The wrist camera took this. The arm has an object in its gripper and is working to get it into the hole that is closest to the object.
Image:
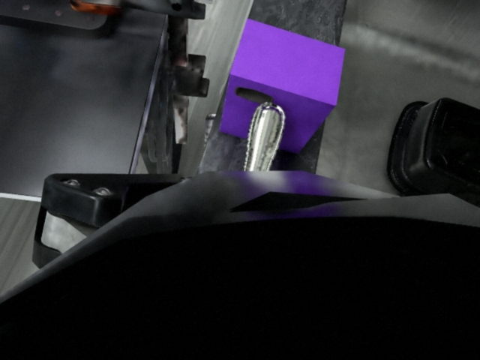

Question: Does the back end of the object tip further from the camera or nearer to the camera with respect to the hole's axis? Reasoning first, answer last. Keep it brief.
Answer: Leading end at (272,104)
30 mm back along its center line: (260,150)
If it were straight, that would be at (262,147)
The difference has a component of 3.2 px further from the camera
At about 0.8 px/mm, that's 3.2 / 0.8 = 4.0 mm
Its back end leans asin(4.0 / 30) = 8° that way, so its leading end points nearer to the camera
Answer: Further

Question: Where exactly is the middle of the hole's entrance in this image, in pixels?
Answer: (254,95)

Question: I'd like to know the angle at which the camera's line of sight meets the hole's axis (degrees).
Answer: 54

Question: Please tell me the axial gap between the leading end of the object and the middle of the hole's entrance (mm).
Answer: 1.7

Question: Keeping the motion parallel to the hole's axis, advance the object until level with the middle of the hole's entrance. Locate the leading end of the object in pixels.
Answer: (273,102)

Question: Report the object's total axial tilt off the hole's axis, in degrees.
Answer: 8
